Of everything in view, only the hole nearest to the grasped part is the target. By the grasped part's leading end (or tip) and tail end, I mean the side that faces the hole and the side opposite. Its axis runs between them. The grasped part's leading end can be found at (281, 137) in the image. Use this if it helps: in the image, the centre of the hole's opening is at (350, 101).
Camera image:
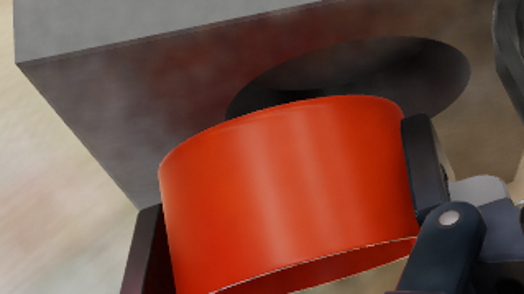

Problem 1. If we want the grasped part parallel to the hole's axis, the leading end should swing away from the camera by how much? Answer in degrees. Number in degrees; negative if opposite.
9
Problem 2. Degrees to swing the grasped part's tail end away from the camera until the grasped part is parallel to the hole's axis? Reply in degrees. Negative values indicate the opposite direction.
-9
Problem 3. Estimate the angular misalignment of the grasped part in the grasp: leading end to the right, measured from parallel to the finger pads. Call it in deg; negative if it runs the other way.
1
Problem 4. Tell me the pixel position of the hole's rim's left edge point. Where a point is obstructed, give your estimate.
(227, 128)
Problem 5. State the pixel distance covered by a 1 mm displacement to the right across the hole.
4.0
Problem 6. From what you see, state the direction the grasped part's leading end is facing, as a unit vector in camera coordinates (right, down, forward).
[-0.27, -0.91, 0.32]
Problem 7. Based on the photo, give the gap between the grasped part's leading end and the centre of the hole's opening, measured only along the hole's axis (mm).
6.0 mm
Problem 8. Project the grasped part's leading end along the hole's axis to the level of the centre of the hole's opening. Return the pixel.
(277, 115)
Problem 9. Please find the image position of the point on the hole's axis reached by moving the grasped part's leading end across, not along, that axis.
(355, 123)
